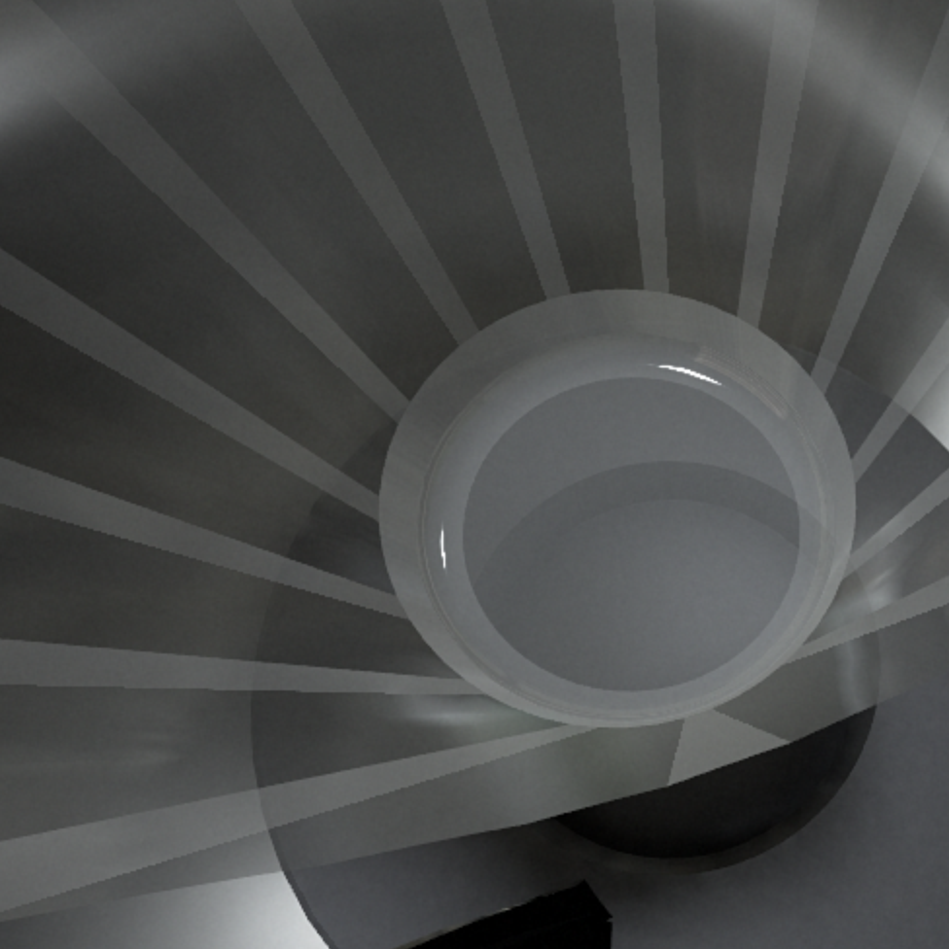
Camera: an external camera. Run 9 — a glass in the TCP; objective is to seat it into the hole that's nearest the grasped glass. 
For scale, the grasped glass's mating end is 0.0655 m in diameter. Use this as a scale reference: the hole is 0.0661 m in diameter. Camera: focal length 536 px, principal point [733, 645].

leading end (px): [634, 525]
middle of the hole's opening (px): [676, 651]
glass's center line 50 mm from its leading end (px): [538, 221]
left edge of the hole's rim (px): [456, 685]
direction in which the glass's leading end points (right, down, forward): [-0.05, 0.19, 0.98]

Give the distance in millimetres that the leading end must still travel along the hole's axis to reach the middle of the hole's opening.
Hard to tell from nearly end-on: about 0 to 11 mm. A side view would settle it.
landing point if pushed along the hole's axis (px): [635, 531]

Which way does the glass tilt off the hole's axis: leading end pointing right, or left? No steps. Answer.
right

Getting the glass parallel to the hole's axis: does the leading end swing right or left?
left

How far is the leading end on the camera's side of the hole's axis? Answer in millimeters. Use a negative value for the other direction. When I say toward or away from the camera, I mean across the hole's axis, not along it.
-20.8

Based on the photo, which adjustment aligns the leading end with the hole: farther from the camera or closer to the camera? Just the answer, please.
closer

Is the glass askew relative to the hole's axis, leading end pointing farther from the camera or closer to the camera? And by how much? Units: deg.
farther, 1°
